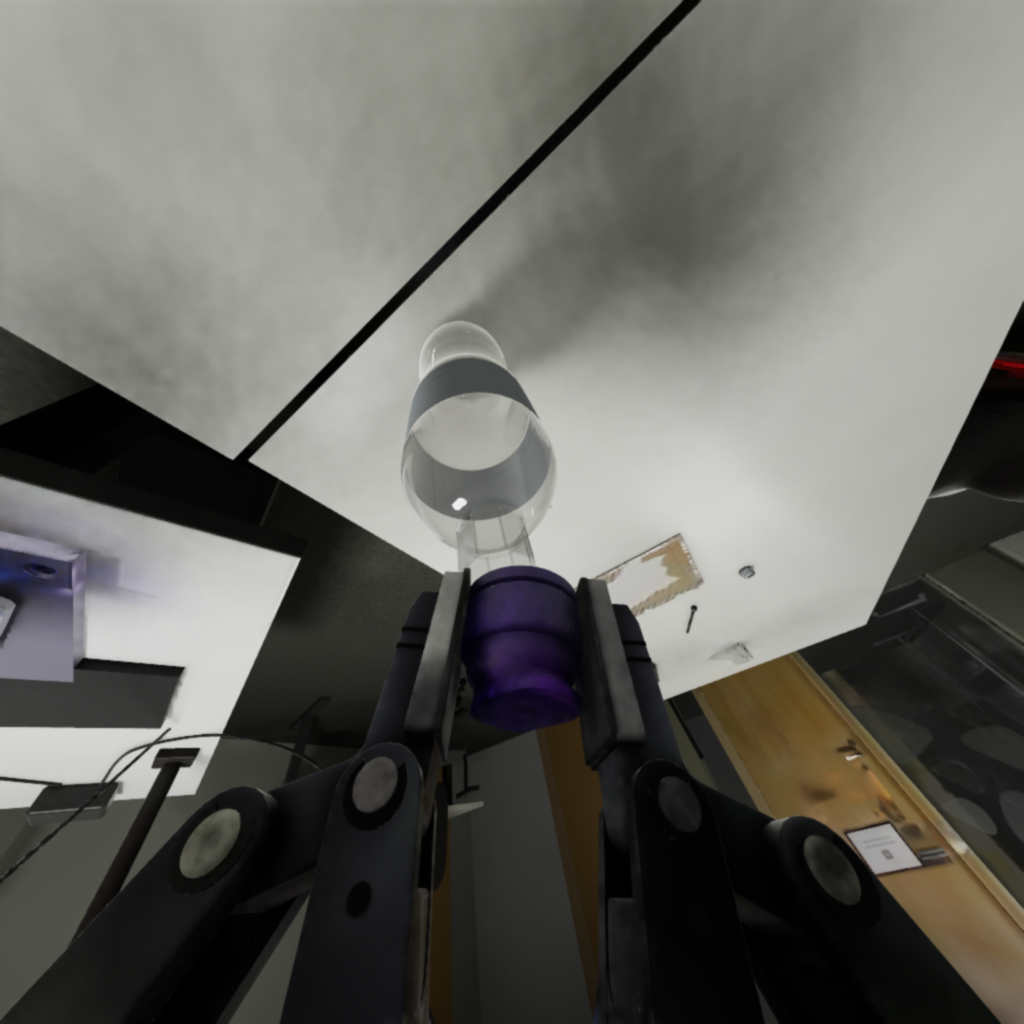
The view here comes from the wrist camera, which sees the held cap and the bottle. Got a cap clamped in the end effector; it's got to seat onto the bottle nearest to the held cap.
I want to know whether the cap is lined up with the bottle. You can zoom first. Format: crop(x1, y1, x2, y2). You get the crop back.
crop(390, 500, 680, 790)
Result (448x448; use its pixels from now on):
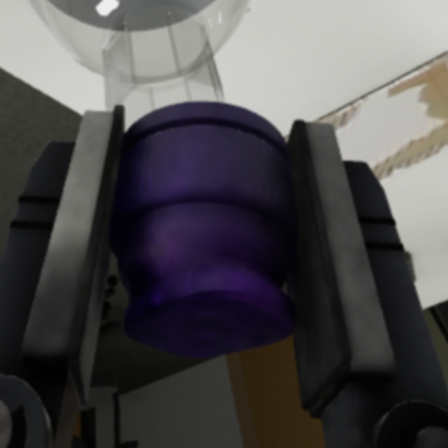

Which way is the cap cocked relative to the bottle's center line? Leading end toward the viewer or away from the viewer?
away

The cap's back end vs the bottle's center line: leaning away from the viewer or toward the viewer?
toward

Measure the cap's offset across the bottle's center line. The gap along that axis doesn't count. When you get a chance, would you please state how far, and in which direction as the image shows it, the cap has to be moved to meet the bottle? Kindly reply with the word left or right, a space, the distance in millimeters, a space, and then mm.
left 4.8 mm

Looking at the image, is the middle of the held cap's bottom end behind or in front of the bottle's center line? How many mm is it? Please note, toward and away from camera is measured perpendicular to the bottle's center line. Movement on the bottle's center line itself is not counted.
4.7 mm in front

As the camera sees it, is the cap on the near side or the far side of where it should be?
the near side

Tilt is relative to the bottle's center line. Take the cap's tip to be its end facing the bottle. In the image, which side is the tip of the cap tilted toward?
Right

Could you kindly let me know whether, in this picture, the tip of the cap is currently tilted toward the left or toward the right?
The tip is tilted toward the right.

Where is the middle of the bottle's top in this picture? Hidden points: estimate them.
(169, 114)

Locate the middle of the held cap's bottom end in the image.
(203, 158)

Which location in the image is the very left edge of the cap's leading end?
(118, 163)

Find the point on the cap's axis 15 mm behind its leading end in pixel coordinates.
(203, 236)

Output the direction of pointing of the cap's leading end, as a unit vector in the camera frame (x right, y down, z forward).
[0.03, -0.61, 0.80]

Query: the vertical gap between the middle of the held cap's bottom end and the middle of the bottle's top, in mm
15.1

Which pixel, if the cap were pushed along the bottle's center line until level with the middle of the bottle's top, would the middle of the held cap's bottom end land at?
(189, 96)
